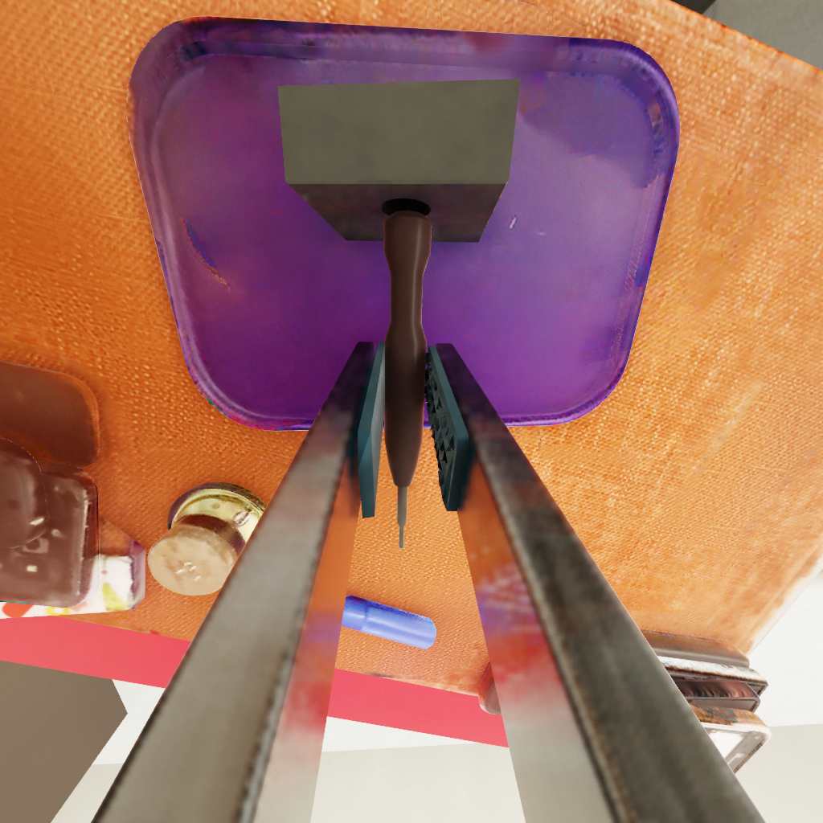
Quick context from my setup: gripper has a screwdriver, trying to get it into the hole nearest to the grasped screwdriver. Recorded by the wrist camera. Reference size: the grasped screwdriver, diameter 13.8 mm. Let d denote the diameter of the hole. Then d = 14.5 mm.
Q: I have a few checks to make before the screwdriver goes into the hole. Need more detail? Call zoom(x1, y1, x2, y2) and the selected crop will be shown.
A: zoom(320, 120, 580, 380)
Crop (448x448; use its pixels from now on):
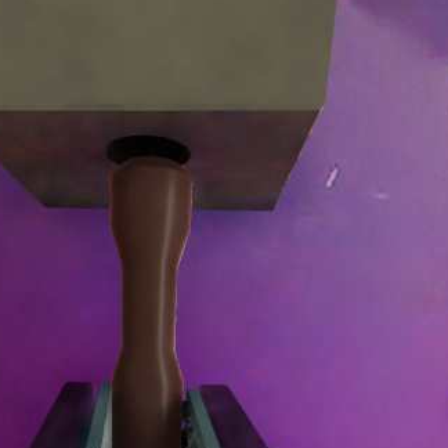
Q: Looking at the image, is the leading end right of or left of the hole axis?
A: right
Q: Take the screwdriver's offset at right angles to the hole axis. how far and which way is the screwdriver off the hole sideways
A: 0.7 mm right
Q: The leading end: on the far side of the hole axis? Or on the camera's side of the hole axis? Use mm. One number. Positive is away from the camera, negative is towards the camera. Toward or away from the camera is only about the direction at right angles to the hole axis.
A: -1.8
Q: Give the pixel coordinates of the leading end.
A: (151, 168)
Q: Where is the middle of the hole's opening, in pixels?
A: (148, 154)
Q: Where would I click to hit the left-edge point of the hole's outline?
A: (104, 152)
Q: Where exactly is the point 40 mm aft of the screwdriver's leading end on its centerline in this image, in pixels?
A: (146, 409)
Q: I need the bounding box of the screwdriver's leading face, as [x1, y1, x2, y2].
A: [112, 152, 190, 181]
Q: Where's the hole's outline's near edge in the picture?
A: (148, 135)
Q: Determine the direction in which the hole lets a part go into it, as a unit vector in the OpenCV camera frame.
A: [0.04, -0.96, -0.29]
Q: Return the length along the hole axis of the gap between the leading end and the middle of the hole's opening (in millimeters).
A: 2.6 mm
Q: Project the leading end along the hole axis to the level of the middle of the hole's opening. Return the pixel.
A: (152, 150)
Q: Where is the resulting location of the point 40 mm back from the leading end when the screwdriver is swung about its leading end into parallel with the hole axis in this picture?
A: (144, 409)
